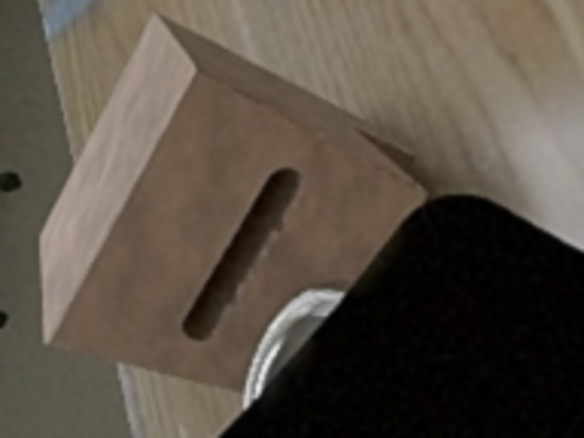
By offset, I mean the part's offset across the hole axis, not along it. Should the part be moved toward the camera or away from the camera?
toward the camera
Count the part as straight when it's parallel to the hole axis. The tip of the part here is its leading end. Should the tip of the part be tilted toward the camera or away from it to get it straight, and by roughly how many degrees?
Away from the camera, 7.5°
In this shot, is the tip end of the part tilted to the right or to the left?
It's tilted to the left.
